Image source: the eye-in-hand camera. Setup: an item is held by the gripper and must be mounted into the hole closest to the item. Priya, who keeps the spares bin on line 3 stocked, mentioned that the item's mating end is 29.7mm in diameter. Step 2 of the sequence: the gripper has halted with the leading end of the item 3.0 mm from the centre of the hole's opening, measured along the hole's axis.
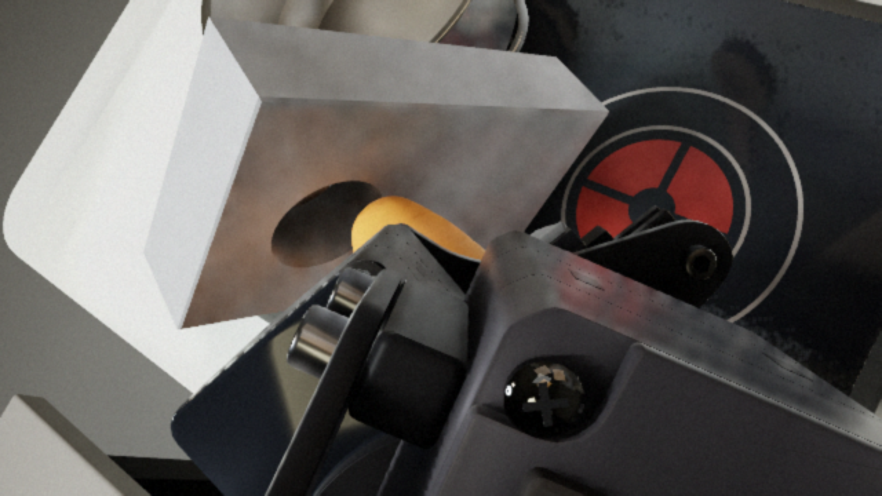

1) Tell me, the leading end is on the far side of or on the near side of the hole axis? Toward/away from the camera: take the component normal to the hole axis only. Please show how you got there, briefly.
Leading end at [369, 206], hole at [329, 226]
Gap along the axis ≈ 3.0 mm
Pushed straight in, it lands at [364, 197]
Its miss has a component of 5.2 px to the near side
Scale that way ≈ 2.25 px/mm
Offset = 5.2 / 2.25 = 2.3 mm
So: Near side
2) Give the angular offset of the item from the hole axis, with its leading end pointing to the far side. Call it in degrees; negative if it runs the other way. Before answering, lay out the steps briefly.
Leading end at [369, 206]
10 mm back along its center line: [393, 237]
If it were straight, that would be at [388, 235]
The difference has a component of 6.6 px to the far side
At about 2.1 px/mm, that's 6.6 / 2.1 = 3.1 mm
Its rear end leans asin(3.1 / 10) = 18° that way, so its leading end points to the near side
So: -18
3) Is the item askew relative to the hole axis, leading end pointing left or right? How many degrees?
4 degrees left
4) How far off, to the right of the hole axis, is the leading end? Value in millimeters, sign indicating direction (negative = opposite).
11.2
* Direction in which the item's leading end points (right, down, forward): [-0.60, -0.79, 0.16]
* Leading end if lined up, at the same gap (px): [334, 234]
